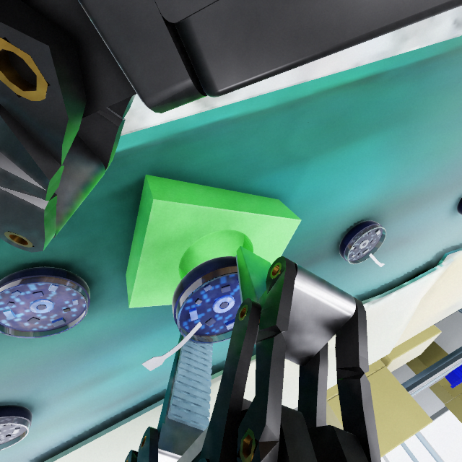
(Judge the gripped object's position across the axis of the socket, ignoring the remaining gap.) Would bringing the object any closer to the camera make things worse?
Yes
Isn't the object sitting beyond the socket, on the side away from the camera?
No
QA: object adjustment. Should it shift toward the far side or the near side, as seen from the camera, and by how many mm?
Far side, 11.5 mm
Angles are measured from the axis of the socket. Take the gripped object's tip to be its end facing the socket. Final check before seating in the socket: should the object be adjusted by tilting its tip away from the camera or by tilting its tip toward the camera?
It should be adjusted by tilting its tip 5.1° toward the camera.
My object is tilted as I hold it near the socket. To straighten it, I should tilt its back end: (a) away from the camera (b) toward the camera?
a
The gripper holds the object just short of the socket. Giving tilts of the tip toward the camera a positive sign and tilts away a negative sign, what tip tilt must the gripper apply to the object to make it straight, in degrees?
+5.1°
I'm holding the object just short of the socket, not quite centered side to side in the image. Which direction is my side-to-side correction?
Rightward.
